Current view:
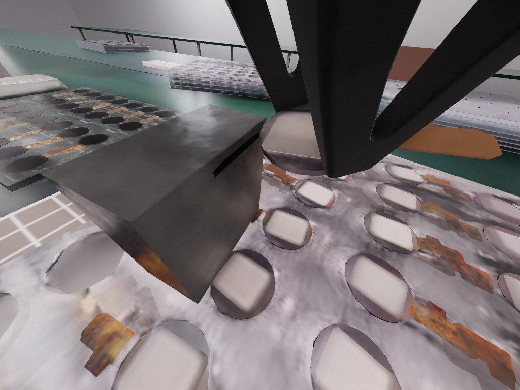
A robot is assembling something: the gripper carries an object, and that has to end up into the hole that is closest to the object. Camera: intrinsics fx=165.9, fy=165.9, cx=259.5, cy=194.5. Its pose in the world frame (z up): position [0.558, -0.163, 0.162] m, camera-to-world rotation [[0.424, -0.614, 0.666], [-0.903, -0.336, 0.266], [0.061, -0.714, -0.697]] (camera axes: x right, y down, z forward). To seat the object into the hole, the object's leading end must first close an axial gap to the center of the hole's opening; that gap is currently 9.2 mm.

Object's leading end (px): (263, 128)
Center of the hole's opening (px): (240, 150)
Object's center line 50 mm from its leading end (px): (407, 136)
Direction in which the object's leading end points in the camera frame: [-0.91, -0.20, 0.36]
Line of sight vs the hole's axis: 63.7°
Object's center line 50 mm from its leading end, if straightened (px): (394, 161)
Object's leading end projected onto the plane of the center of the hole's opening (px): (244, 123)

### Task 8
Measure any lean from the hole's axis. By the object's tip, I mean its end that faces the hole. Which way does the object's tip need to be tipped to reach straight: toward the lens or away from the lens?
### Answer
Toward the lens, by 3.0°.

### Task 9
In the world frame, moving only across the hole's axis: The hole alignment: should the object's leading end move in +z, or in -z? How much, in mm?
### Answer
-z, 11 mm

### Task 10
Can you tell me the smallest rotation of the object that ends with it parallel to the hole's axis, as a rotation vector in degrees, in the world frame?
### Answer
[9, 0, -2]

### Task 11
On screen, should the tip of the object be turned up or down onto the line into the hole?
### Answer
up

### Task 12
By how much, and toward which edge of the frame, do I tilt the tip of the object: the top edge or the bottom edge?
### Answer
9.1° toward the top edge

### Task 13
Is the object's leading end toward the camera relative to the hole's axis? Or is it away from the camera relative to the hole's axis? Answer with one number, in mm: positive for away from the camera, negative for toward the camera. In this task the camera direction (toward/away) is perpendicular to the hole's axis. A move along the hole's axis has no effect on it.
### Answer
-2

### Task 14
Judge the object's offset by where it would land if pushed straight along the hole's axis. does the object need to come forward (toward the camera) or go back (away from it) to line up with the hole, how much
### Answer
back, 2 mm

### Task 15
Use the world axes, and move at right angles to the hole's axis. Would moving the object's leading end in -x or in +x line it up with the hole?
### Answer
-x

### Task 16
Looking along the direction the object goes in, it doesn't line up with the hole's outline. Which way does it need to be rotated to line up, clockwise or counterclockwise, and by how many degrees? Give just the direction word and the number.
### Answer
clockwise 14.4

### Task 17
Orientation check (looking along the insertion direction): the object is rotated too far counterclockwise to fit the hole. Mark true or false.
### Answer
True

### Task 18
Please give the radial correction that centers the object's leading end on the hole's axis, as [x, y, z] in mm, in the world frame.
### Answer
[-3.6, 0.0, -11.2]
